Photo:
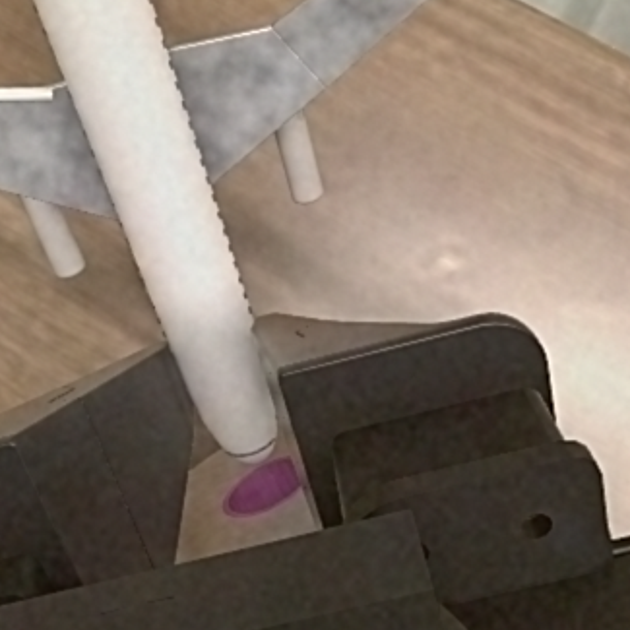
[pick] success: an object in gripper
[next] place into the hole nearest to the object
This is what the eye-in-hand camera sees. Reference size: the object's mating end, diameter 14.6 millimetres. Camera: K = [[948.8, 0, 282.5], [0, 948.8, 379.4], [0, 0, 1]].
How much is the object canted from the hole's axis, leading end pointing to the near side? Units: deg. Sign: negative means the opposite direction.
-17

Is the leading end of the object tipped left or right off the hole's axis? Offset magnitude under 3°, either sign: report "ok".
Left

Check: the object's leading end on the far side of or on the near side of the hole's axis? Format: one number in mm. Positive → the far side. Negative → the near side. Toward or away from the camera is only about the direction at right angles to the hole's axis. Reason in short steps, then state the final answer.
Leading end at (257, 459), hole at (268, 485)
Gap along the axis ≈ 4.1 mm
Pushed straight in, it lands at (266, 475)
Its miss has a component of 9.3 px to the far side
Scale that way ≈ 2.1 px/mm
Offset = 9.3 / 2.1 = 4.4 mm
Answer: 4.4

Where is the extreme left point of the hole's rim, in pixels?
(228, 507)

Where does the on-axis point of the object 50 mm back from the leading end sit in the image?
(176, 241)

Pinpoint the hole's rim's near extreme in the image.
(278, 502)

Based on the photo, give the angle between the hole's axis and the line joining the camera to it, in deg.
65°

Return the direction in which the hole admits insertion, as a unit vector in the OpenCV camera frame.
[0.43, 0.84, 0.33]

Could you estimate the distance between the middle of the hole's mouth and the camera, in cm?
18.6 cm

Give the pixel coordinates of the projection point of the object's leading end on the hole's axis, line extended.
(259, 468)

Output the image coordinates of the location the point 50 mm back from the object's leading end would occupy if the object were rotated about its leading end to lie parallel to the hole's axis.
(135, 233)
